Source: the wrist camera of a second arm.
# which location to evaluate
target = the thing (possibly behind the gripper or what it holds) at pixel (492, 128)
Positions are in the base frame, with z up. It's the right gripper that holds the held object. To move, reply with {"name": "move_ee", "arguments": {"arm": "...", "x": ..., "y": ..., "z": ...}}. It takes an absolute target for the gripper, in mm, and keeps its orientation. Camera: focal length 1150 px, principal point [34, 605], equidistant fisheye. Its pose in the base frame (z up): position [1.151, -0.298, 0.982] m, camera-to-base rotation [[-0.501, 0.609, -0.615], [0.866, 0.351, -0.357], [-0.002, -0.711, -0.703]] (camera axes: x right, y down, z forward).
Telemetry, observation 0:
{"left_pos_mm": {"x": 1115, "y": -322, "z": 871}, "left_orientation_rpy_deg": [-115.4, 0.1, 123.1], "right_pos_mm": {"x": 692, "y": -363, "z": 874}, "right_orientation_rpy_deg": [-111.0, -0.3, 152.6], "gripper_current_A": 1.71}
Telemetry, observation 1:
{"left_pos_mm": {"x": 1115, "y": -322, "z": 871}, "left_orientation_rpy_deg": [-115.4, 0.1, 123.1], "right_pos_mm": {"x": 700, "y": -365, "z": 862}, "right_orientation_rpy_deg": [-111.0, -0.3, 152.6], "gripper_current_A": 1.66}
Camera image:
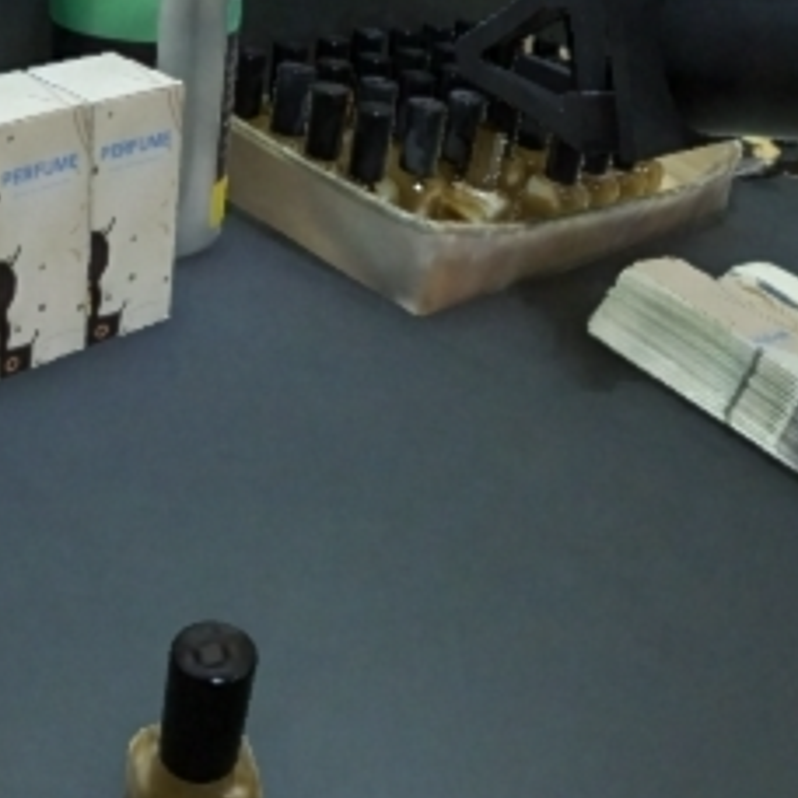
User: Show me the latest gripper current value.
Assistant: 1.66 A
